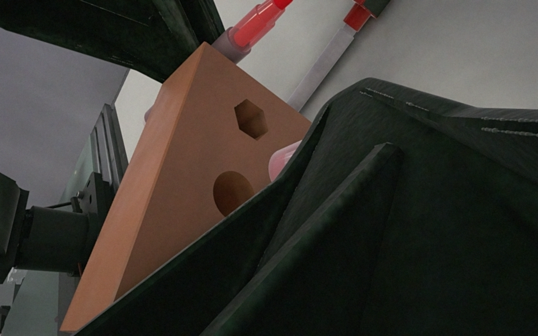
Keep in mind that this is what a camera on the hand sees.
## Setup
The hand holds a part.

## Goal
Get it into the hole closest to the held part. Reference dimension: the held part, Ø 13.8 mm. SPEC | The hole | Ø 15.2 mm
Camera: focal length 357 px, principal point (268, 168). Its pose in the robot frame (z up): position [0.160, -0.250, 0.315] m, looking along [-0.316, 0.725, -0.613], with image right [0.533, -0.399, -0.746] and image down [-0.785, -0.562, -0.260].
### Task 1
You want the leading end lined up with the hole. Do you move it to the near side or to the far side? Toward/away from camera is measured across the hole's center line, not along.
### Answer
Near side

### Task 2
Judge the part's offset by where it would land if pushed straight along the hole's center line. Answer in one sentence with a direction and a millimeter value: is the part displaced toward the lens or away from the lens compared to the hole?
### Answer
It is displaced 6.9 mm away from the lens.

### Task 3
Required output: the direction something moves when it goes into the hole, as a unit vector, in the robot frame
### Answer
[-0.81, 0.58, 0.00]

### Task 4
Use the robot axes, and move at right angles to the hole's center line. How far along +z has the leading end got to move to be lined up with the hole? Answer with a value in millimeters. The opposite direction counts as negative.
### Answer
6.0
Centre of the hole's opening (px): (235, 195)
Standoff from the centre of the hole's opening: 15.6 mm
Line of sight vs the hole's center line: 41 degrees
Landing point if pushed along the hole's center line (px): (251, 189)
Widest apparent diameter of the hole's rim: 53 px
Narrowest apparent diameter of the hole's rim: 40 px

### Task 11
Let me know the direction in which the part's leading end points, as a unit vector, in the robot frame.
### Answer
[-0.78, 0.62, -0.03]
